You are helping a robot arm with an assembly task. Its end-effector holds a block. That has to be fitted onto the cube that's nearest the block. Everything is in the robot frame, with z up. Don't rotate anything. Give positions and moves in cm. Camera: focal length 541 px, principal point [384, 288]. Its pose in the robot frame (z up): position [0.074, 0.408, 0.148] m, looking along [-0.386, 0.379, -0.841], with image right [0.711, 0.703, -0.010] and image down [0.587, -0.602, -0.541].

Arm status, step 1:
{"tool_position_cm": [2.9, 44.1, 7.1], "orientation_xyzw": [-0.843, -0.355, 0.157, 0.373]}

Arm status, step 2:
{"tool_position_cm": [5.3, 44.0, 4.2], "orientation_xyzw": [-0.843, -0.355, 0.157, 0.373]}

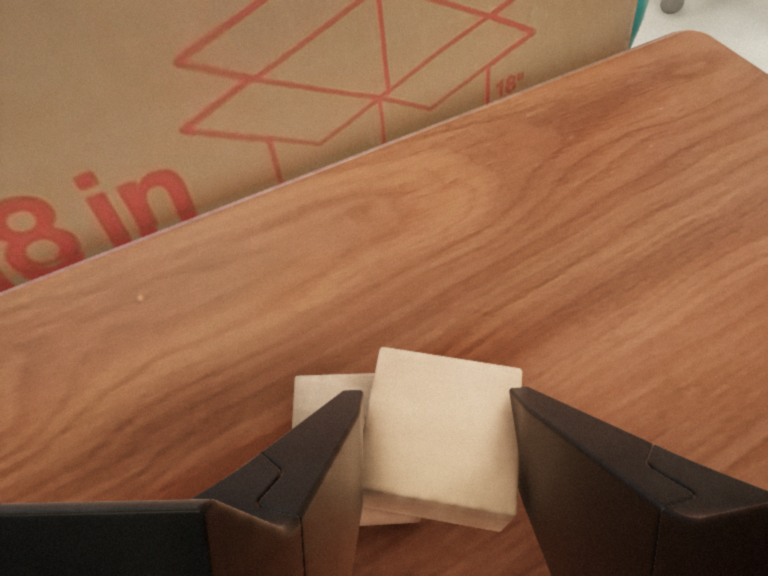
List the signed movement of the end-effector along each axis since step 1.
[2.4, -0.1, -2.9]
